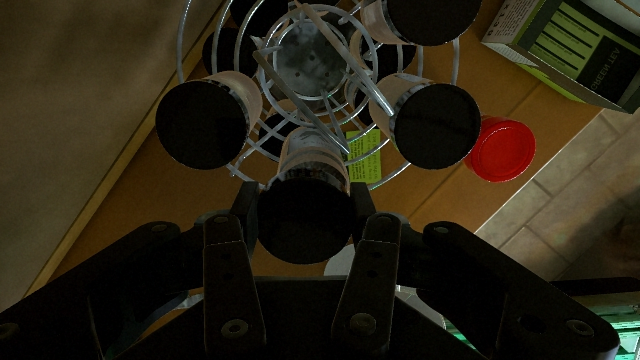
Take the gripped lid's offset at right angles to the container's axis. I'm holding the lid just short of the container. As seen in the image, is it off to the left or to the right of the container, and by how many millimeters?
To the left, 4.7 mm

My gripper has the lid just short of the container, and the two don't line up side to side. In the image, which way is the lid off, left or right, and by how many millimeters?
Left, 4.7 mm

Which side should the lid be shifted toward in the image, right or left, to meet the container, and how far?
Right, 4.7 mm

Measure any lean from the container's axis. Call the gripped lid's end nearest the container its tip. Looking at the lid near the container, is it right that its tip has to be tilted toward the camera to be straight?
No

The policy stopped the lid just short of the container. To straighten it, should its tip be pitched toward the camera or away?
Its tip should be pitched away from the camera.

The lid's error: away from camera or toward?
Toward the camera.
